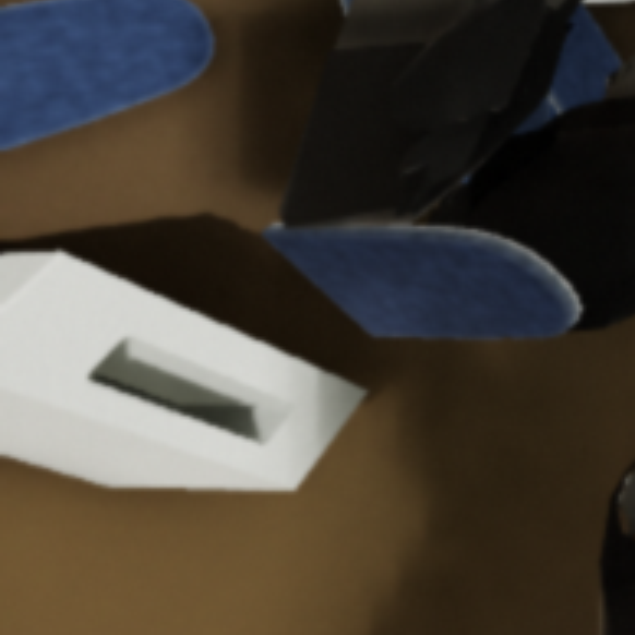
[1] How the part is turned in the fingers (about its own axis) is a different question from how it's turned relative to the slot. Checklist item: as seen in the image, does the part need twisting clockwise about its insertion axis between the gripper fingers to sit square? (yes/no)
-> No
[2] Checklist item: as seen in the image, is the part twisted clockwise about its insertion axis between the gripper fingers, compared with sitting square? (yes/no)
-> Yes
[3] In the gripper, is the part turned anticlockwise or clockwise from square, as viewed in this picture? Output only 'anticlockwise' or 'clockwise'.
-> clockwise
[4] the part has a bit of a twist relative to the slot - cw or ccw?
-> cw
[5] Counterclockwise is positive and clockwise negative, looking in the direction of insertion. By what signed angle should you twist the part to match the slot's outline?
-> +12°
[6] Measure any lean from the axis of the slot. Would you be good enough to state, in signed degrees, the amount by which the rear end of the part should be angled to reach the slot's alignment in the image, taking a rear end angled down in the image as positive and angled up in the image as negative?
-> -2°
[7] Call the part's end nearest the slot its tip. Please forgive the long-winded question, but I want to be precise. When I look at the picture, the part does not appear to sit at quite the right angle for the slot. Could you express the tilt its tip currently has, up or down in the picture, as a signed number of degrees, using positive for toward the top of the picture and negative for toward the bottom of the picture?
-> +2°
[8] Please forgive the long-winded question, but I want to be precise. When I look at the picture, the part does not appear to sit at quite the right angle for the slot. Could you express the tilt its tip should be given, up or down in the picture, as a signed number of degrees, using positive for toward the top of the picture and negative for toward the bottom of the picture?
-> -2°
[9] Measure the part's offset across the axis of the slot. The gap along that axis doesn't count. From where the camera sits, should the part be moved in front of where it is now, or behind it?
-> behind
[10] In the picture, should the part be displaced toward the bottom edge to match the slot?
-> Yes
